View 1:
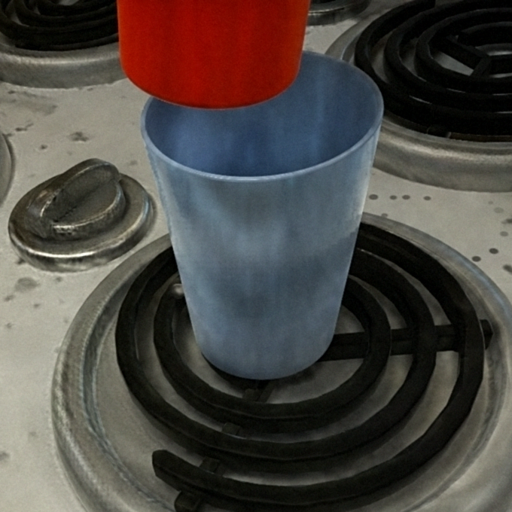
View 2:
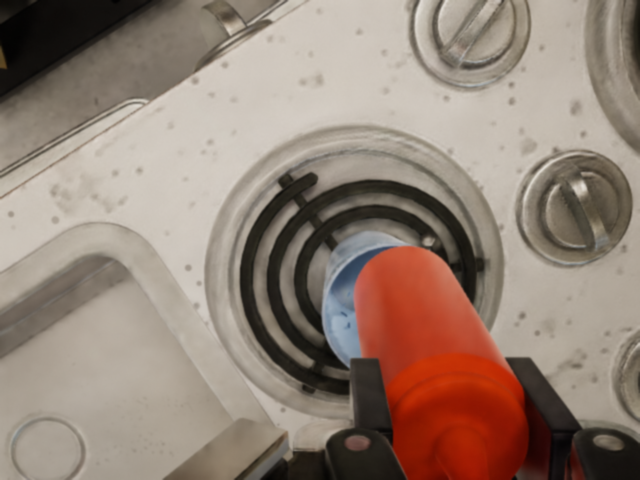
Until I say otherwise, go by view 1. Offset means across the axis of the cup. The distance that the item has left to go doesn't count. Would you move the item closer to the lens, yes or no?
No
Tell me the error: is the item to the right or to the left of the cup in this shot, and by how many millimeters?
To the left, 9.1 millimeters
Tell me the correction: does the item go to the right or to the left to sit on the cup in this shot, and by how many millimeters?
To the right, 9.1 millimeters
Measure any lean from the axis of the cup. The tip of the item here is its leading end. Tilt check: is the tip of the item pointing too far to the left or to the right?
left
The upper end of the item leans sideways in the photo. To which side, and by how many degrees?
Right, 9°
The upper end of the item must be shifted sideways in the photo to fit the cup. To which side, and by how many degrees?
Left, 9°
